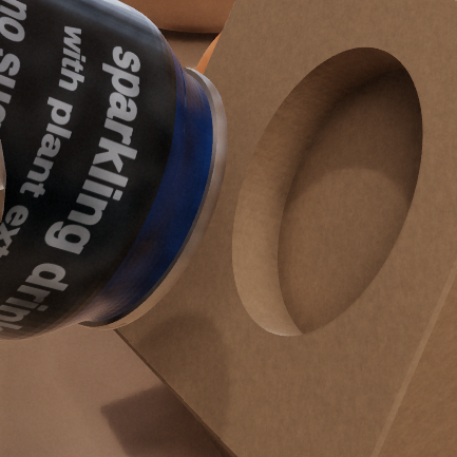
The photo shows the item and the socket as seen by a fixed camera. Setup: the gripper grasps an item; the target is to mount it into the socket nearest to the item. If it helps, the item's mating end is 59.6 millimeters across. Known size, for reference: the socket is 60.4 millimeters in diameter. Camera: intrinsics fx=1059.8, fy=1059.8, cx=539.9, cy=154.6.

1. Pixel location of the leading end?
[142, 196]

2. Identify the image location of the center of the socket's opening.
[320, 186]

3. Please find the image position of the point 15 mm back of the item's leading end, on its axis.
[73, 172]

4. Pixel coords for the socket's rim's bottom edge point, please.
[267, 330]

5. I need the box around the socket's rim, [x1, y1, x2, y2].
[232, 47, 421, 335]

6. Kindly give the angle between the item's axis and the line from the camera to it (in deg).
61

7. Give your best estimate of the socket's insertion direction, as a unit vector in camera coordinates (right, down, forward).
[0.66, 0.32, 0.68]

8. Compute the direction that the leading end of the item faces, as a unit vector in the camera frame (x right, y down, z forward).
[0.60, 0.33, 0.73]

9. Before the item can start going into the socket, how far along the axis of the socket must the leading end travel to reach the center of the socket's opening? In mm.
23.6 mm

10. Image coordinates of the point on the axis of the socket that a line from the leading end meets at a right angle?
[218, 149]

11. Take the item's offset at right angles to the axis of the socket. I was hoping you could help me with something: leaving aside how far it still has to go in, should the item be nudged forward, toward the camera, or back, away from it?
forward

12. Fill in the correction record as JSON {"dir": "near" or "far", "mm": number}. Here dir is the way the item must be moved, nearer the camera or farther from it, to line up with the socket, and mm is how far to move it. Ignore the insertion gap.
{"dir": "near", "mm": 22.8}

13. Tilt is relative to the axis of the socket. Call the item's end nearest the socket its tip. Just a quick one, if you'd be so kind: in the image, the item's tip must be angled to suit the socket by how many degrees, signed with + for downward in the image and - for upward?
-2°

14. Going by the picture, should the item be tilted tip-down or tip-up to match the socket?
tip-up

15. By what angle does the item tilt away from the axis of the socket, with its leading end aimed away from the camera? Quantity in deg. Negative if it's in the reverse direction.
4

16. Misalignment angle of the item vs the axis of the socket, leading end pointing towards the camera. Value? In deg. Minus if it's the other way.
-4
